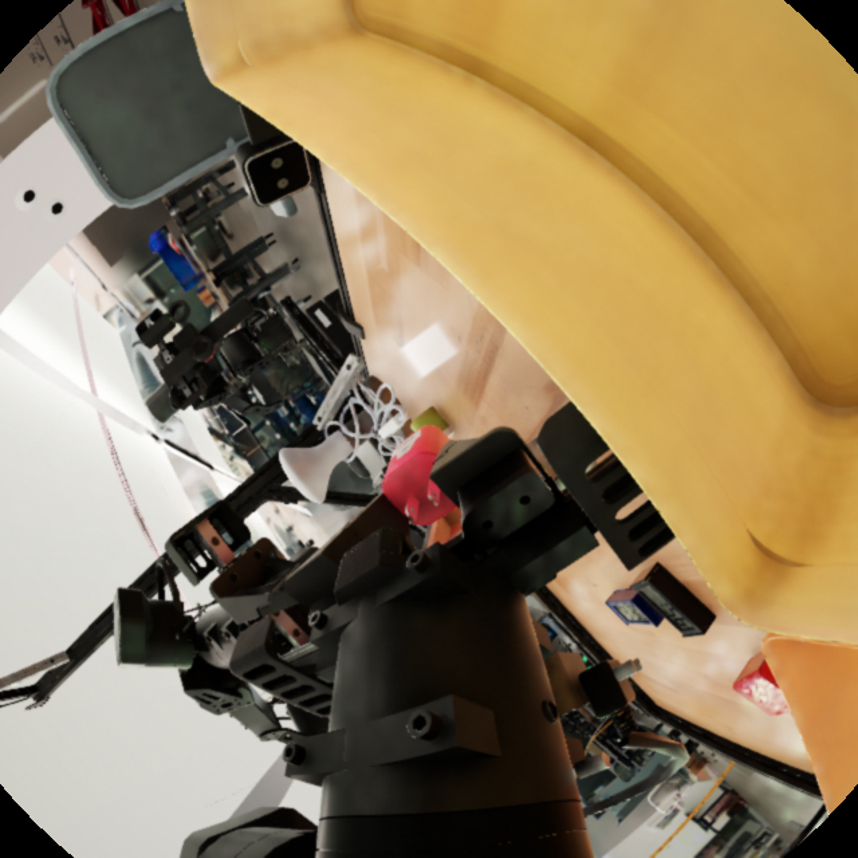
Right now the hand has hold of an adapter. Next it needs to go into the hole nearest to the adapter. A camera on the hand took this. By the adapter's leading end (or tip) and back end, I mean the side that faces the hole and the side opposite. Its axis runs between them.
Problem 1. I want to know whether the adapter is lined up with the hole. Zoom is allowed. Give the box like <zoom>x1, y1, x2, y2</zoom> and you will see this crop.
<zoom>350, 420, 520, 590</zoom>
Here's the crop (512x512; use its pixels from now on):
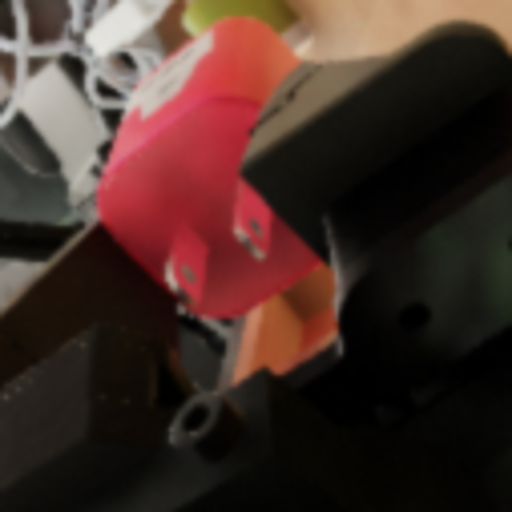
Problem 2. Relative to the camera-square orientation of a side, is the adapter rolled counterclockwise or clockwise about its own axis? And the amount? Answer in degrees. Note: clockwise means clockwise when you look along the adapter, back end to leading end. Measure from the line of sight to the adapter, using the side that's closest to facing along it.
clockwise, 19.6 degrees
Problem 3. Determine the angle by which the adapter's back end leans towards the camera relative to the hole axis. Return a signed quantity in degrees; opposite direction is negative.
5.7
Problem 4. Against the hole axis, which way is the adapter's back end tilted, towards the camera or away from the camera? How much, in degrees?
towards, 5.7 degrees
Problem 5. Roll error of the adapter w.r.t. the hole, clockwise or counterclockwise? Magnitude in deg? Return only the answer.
clockwise, 1.3 degrees
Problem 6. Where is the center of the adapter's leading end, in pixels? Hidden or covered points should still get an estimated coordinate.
(292, 228)
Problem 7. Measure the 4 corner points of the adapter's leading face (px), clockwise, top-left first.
(243, 216), (345, 142), (354, 243), (232, 326)
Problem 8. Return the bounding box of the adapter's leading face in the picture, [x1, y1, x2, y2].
[232, 142, 354, 326]
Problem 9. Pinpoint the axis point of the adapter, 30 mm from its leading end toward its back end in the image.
(178, 104)
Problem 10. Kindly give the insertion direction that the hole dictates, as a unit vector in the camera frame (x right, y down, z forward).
[0.60, 0.79, 0.12]
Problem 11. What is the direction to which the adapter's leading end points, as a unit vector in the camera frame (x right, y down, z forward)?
[0.65, 0.73, 0.22]
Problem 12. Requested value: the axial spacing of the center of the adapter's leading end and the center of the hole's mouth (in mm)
10.6 mm
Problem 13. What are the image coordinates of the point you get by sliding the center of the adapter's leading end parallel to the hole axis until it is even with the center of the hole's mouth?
(328, 274)
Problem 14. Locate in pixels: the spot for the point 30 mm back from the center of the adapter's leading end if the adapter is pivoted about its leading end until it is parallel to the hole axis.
(186, 93)
